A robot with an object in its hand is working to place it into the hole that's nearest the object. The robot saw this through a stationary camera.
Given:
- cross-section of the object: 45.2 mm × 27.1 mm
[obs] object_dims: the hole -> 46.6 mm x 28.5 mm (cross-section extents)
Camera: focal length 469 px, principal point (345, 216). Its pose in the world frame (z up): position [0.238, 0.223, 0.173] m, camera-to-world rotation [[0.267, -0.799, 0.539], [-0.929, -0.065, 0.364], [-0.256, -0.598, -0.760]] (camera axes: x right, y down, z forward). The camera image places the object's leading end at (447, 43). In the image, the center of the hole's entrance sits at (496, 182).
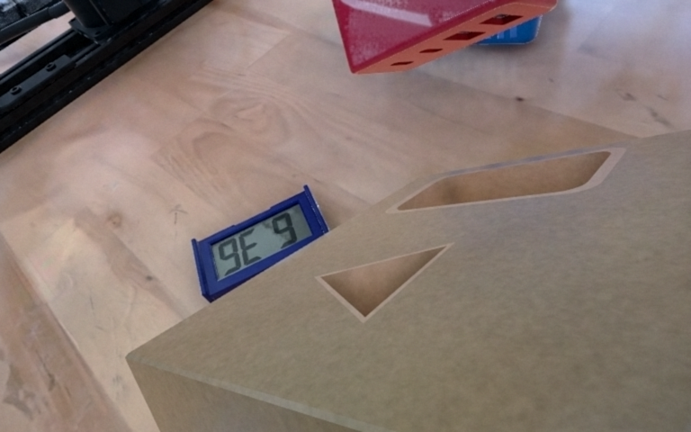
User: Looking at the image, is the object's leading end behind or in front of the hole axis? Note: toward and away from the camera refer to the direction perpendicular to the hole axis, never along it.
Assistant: Behind

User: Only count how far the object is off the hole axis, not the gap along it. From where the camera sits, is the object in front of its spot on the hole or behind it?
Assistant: behind

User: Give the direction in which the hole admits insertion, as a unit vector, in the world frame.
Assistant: [-0.54, -0.28, -0.79]

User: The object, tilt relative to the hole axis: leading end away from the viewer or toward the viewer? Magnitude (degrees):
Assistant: Toward, 7 deg

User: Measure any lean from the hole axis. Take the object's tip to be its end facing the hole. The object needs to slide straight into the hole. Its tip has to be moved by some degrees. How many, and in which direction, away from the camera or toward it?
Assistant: 7 degrees, away from the camera.

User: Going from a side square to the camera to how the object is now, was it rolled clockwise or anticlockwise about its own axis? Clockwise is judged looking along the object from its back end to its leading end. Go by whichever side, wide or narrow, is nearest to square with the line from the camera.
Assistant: Clockwise

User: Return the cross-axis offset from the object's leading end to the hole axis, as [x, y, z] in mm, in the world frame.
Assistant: [-1.9, -3.1, 2.4]

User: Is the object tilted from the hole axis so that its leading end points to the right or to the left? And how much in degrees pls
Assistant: Left, 2 deg

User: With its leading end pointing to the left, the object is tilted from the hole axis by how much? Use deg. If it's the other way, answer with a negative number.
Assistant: 2

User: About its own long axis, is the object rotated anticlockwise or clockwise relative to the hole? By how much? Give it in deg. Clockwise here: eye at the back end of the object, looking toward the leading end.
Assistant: Clockwise, 1 deg

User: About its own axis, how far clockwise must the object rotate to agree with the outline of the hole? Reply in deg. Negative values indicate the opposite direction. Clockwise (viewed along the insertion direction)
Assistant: -1

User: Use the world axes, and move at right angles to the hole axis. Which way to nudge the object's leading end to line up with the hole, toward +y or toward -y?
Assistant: -y

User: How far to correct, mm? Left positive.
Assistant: -3 mm

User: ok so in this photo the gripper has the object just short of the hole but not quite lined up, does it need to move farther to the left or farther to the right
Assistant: farther to the right

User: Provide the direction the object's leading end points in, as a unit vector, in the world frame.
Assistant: [-0.64, -0.26, -0.72]

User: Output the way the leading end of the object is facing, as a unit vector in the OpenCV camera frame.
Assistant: [0.26, 0.96, 0.10]

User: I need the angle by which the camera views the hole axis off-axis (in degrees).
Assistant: 77 deg

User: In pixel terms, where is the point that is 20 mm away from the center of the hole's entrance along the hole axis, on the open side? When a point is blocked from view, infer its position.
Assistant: (475, 102)

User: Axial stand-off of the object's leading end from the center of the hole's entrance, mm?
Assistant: 35 mm

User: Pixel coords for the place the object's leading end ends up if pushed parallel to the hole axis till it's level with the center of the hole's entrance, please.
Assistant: (484, 182)
